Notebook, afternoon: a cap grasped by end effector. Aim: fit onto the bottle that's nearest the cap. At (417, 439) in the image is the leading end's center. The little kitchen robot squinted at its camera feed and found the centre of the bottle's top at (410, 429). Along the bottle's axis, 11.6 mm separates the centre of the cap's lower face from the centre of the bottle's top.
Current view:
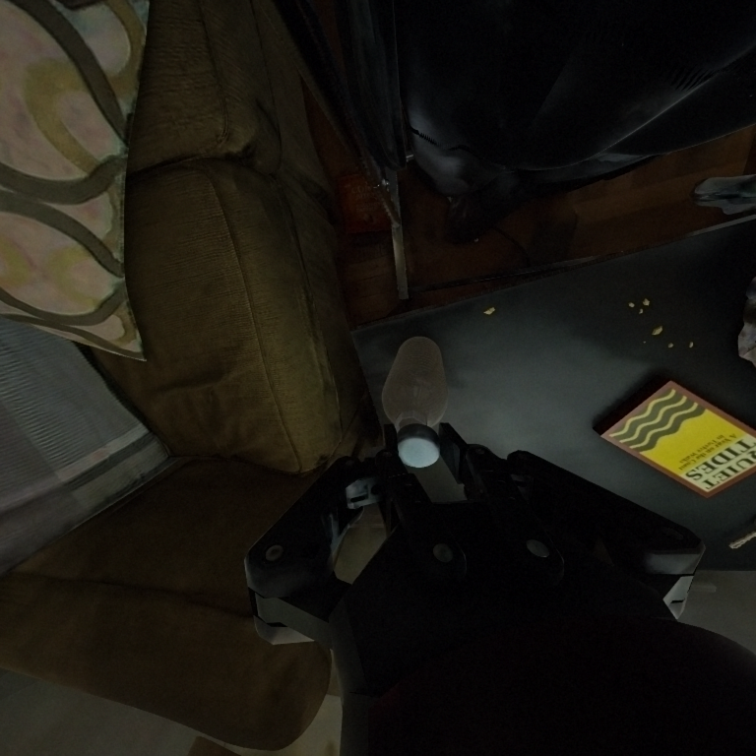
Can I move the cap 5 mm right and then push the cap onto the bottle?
Not yet. That move goes the wrong way. Swing the cap's back end 9° to the near side, pivoting on its leading end. Shift the cap 5 mm left. Then guide it straight on.
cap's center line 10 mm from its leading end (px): (416, 450)
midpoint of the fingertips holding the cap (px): (416, 435)
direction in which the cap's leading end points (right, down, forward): [0.17, -0.51, 0.85]
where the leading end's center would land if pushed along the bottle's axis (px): (417, 430)
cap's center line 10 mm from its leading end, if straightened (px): (416, 448)
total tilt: 9°
